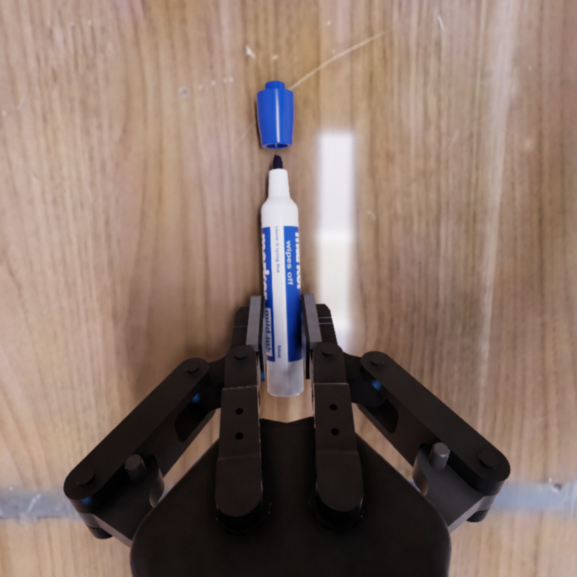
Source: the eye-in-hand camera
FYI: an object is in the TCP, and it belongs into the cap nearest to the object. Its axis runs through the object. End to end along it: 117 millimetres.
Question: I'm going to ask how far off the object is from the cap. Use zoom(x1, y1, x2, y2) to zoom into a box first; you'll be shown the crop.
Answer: zoom(230, 100, 330, 200)
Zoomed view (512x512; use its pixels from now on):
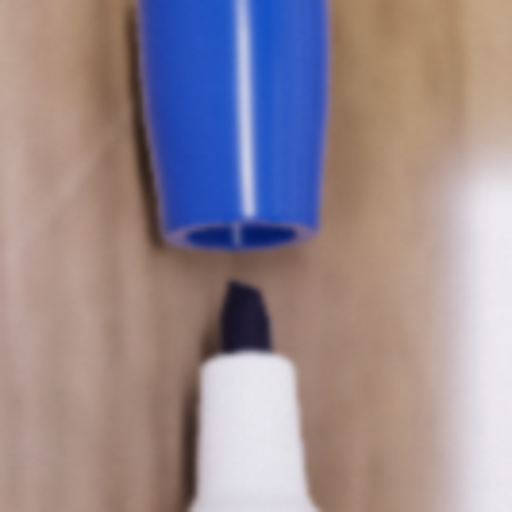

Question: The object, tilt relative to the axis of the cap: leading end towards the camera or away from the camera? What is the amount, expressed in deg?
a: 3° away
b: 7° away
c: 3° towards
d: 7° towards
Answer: b

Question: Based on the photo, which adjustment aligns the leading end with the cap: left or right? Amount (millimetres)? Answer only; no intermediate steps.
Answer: 0.4 mm right
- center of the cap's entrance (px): (241, 236)
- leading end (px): (238, 274)
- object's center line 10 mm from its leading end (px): (241, 380)
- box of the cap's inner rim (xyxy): [186, 225, 296, 247]
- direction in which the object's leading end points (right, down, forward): [-0.03, -1.00, -0.05]
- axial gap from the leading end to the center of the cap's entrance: 3.7 mm
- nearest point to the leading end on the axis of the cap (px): (242, 277)
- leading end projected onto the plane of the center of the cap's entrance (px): (236, 232)
